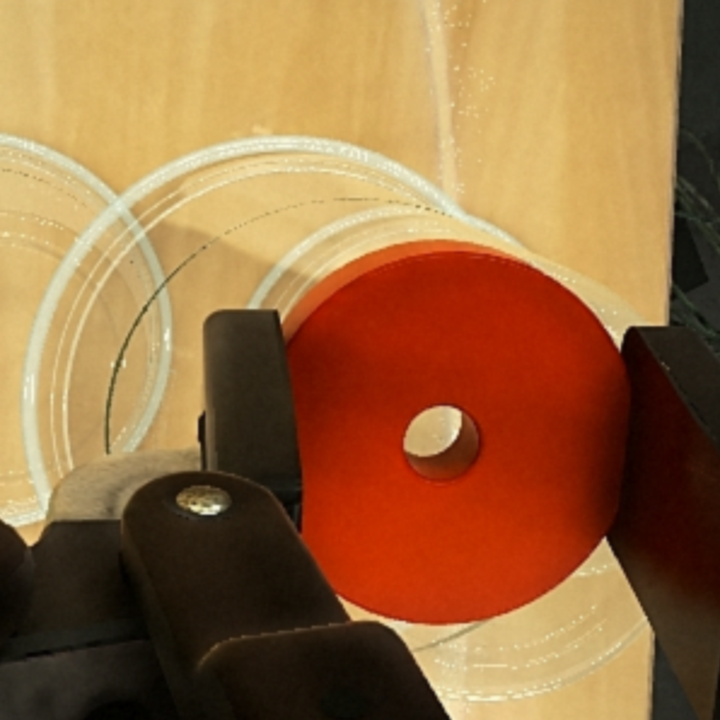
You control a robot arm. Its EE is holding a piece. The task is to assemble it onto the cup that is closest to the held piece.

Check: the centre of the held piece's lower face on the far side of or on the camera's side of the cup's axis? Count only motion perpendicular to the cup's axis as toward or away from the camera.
camera's side

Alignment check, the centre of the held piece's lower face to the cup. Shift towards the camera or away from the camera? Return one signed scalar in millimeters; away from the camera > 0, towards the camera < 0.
16.4

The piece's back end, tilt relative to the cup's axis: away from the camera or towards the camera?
towards

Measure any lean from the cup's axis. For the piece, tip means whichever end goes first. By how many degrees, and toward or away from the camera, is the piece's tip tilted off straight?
5 degrees, away from the camera.

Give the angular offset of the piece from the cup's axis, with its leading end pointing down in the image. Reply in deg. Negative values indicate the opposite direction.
-10
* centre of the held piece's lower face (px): (431, 419)
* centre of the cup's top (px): (494, 481)
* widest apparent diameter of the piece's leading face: 365 px
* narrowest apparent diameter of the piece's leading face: 348 px
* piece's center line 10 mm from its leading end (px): (449, 443)
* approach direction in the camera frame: [-0.22, -0.09, 0.97]
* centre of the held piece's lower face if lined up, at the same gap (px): (560, 506)
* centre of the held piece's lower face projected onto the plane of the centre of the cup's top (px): (377, 403)
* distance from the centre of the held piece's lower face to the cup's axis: 16.9 mm
